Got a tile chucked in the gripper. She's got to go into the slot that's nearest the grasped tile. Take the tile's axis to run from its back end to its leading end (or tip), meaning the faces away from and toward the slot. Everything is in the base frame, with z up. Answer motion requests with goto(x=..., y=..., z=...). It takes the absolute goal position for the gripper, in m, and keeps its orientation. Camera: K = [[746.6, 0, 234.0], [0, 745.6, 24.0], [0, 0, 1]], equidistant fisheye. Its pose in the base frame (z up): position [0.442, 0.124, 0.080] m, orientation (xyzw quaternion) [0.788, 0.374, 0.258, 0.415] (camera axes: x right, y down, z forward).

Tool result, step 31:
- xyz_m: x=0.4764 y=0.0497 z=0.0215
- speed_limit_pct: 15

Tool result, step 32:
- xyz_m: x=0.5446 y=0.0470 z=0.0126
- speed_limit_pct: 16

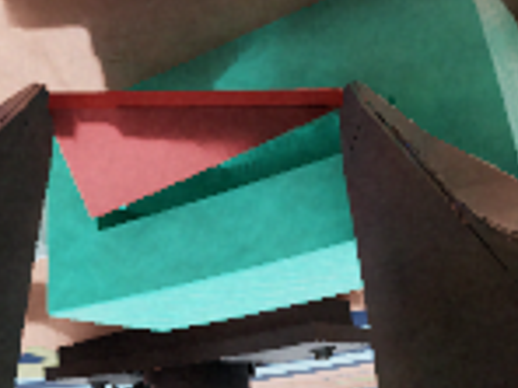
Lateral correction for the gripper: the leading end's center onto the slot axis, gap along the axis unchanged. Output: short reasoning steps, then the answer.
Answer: Now at x=0.5446 y=0.0470 z=0.0126
Move by x=0.0000 y=0.0030 z=0.0014
x: 0.5446 + 0.0000 = 0.5446
y: 0.0470 + 0.0030 = 0.0500
z: 0.0126 + 0.0014 = 0.0140
Final answer: goto(x=0.5446, y=0.0500, z=0.0140)
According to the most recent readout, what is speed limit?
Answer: 16%
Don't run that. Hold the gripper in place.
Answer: goto(x=0.5446, y=0.0470, z=0.0126)
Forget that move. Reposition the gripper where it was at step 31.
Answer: goto(x=0.4764, y=0.0497, z=0.0215)
